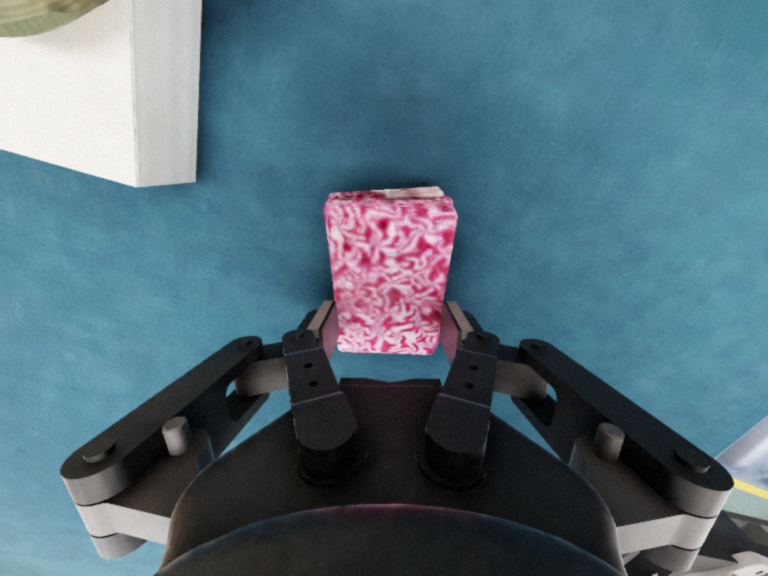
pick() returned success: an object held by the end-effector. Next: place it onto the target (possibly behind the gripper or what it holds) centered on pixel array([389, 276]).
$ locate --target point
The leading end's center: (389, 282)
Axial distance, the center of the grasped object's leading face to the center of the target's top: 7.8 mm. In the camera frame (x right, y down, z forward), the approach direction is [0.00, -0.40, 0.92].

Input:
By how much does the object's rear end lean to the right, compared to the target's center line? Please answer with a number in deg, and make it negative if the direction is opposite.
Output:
-2

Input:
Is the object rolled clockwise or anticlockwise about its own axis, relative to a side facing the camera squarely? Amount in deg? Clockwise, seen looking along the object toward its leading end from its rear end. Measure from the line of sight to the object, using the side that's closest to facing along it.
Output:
anticlockwise, 1 deg

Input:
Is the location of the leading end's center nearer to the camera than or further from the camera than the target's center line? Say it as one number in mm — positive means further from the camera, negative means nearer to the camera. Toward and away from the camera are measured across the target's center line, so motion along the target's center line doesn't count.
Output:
0.4

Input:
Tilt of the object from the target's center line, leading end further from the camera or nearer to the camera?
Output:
nearer

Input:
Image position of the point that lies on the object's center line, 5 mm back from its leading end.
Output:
(389, 287)

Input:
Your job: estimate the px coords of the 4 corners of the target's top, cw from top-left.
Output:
(328, 195), (447, 191), (439, 341), (344, 344)

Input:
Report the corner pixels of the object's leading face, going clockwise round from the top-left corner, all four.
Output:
(322, 199), (453, 195), (439, 344), (344, 345)

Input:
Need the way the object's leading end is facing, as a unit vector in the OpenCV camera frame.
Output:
[0.01, -0.53, 0.85]

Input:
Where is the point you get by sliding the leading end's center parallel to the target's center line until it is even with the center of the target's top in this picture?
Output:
(389, 277)
